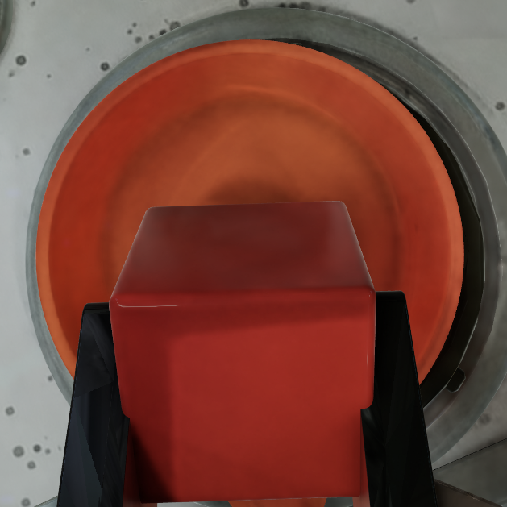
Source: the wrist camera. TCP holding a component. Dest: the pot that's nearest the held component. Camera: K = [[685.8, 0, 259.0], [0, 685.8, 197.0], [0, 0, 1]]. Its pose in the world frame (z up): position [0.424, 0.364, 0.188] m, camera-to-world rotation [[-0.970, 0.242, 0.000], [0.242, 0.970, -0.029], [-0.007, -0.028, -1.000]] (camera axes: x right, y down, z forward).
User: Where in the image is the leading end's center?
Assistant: (249, 288)

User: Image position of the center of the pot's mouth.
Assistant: (248, 254)

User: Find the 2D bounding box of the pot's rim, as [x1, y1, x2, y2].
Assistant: [49, 53, 450, 458]

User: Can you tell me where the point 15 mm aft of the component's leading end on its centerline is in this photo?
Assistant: (248, 340)

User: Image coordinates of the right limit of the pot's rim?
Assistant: (451, 254)

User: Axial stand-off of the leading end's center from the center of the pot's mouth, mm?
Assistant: Unclear from nearly end-on: probably 27 to 42 mm. A look from the side would help.

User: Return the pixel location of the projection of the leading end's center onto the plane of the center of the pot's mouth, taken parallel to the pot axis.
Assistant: (252, 271)

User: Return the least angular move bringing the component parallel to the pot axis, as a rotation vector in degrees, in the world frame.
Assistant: [21, -5, 0]

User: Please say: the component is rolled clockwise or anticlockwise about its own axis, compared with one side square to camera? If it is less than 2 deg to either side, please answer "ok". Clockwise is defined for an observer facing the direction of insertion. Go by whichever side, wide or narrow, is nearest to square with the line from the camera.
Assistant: anticlockwise

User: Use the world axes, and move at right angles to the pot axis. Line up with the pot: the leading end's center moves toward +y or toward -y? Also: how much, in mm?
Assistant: 4 mm -y

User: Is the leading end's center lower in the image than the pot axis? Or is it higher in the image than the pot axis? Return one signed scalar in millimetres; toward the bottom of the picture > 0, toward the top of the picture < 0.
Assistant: +3

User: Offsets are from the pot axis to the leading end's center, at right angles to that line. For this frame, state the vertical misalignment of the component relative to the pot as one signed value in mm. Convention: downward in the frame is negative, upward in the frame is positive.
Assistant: -3 mm

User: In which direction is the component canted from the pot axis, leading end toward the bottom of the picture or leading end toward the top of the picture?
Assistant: up

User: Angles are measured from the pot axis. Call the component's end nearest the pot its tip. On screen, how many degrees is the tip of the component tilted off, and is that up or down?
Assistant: 22°, up

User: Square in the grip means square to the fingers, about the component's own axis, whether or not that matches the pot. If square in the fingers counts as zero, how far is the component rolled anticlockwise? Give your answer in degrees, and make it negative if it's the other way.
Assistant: -1

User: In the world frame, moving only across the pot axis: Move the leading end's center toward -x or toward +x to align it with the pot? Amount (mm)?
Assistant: 0 mm

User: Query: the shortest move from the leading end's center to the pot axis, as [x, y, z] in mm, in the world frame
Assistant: [0.1, -3.6, 0.0]
